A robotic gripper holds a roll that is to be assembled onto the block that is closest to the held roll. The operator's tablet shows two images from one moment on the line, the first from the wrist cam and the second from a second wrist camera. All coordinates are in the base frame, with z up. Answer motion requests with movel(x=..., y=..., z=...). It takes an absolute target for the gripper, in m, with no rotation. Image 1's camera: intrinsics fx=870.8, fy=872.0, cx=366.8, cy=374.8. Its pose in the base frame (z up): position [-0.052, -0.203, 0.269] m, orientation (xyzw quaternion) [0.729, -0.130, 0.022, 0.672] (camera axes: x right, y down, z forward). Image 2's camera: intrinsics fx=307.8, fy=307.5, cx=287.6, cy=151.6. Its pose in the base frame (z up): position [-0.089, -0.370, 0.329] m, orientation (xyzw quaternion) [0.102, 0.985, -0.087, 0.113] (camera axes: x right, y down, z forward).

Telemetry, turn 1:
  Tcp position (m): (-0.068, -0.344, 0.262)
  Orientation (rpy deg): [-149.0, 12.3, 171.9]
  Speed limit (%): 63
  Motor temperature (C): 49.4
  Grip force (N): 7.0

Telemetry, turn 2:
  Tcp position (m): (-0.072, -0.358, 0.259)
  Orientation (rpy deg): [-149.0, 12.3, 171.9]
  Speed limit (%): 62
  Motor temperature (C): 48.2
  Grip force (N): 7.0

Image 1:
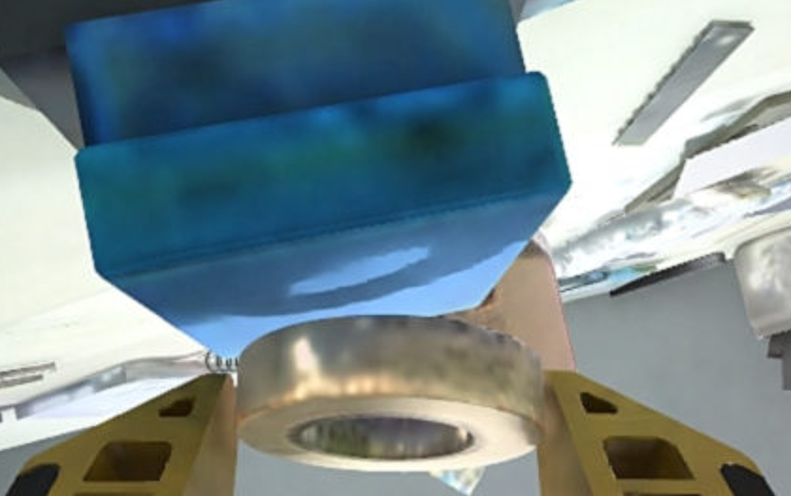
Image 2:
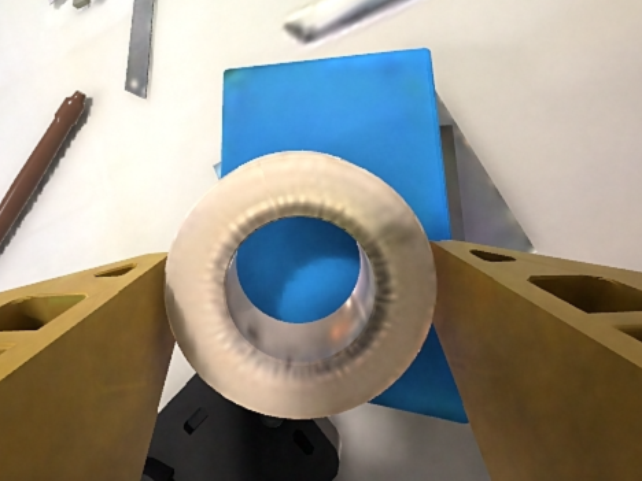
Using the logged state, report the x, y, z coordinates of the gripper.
(-0.072, -0.358, 0.259)
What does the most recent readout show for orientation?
[-149.0, 12.3, 171.9]
